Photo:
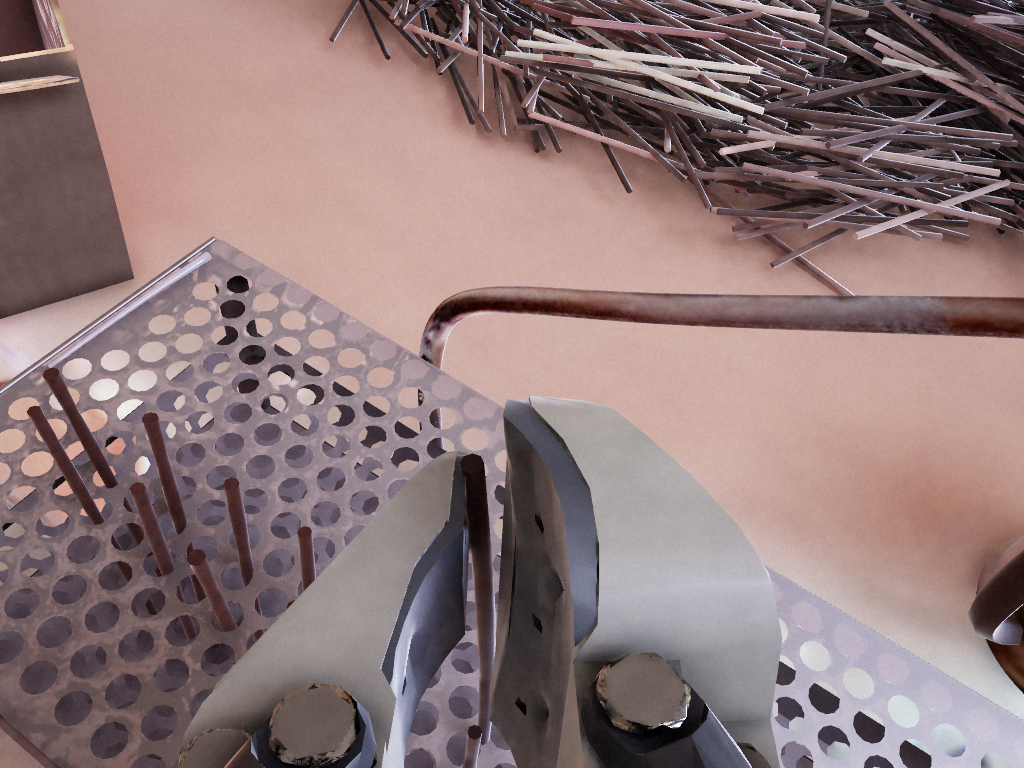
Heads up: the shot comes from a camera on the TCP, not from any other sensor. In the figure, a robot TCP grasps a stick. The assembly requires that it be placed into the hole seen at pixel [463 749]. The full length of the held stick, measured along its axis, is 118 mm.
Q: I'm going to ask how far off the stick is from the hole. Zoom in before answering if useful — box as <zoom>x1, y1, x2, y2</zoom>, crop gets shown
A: <zoom>430, 658, 540, 768</zoom>
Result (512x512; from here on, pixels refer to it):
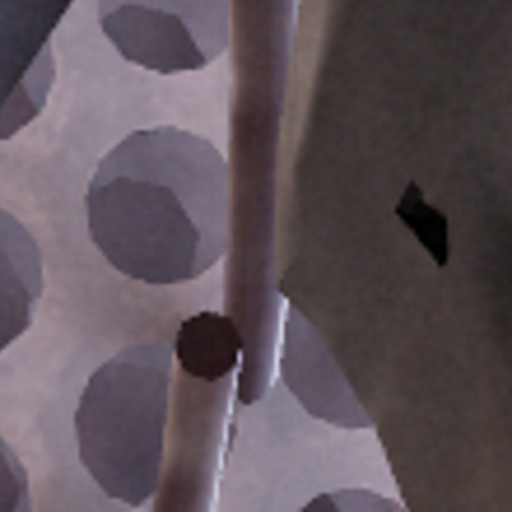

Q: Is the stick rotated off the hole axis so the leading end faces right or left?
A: Right

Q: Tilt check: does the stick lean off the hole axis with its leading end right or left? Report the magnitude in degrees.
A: 5 deg right

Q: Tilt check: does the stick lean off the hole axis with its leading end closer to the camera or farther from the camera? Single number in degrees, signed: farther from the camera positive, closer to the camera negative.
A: 1

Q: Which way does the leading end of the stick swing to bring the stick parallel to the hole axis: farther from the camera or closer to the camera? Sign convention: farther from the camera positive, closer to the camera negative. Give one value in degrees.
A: -1

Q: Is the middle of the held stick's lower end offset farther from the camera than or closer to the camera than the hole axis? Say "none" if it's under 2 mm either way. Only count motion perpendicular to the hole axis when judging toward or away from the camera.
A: Farther
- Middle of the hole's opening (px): (155, 424)
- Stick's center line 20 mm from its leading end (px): (243, 246)
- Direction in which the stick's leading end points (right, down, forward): [-0.01, 0.61, 0.79]
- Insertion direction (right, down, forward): [-0.10, 0.62, 0.78]
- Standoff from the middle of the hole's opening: 1 mm
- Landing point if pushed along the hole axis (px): (246, 381)
